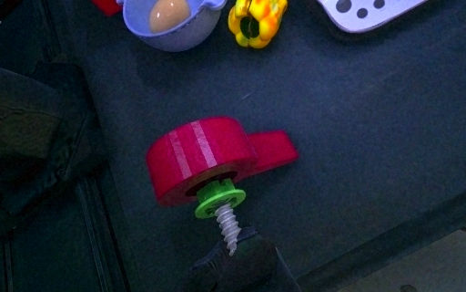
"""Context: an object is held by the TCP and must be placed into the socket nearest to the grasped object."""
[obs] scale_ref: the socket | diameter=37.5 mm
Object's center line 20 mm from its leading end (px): (225, 216)

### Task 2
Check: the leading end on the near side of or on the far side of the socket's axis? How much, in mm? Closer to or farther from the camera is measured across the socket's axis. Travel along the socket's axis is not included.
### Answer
Unclear from this view: somewhere between 2.0 mm to the near side and 11.0 mm to the far side. A closer look or another angle would help.
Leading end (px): (214, 188)
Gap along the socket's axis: 2.9 mm
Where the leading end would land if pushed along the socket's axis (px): (213, 184)

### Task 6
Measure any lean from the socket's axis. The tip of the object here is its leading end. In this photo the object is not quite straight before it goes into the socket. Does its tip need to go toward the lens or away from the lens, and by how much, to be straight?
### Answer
Toward the lens, 10°

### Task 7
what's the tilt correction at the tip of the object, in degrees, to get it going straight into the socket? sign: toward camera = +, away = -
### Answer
+10°
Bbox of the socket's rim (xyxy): [184, 171, 237, 196]
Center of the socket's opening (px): (212, 184)

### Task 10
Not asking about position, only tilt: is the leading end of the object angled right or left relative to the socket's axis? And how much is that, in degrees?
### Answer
1 degree right
